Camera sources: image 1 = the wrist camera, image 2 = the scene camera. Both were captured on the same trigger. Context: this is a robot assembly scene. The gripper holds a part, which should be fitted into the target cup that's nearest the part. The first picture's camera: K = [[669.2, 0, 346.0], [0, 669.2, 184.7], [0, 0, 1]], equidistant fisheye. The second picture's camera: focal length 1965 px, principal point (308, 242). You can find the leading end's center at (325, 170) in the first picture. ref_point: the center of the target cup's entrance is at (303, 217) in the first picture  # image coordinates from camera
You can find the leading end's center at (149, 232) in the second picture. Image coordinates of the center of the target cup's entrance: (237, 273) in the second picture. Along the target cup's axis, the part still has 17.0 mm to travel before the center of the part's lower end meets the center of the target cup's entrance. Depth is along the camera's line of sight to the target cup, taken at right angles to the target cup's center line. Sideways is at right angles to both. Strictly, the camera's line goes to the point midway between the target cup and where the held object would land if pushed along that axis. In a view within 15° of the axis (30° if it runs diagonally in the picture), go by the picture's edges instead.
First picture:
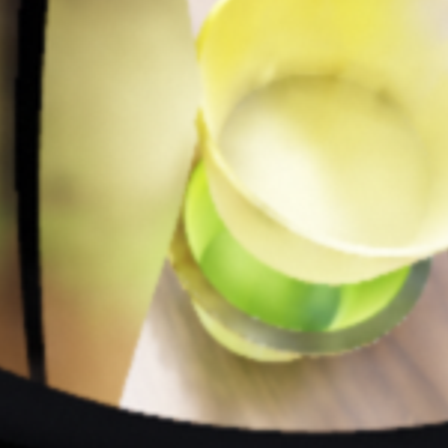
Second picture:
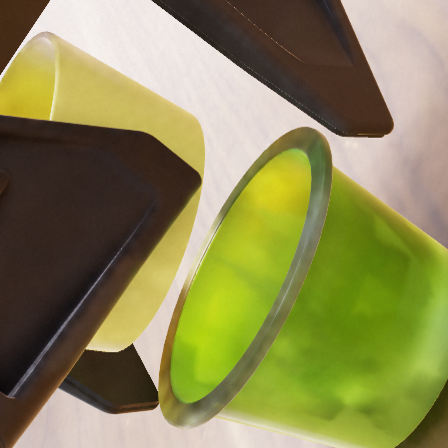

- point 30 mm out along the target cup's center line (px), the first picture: (349, 130)
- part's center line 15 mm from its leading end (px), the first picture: (347, 129)
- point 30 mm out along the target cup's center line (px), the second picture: (81, 200)
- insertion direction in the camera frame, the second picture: [0.85, 0.41, 0.32]
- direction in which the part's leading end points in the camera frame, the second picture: [0.87, 0.30, 0.38]
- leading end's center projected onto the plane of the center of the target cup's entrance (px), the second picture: (236, 273)
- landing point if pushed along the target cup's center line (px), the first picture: (302, 215)
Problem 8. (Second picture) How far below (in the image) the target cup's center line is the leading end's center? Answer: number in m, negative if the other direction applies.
-0.0001
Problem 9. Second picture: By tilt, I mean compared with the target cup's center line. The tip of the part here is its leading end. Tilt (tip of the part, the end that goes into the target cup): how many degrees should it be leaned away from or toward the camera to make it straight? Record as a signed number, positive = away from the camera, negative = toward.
-3°
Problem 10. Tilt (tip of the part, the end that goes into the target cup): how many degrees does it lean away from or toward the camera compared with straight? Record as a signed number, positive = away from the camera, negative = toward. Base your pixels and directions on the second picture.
3°
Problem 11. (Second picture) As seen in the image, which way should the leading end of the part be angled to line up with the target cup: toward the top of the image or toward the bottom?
bottom
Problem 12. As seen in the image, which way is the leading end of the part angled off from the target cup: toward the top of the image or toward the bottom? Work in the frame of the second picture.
top
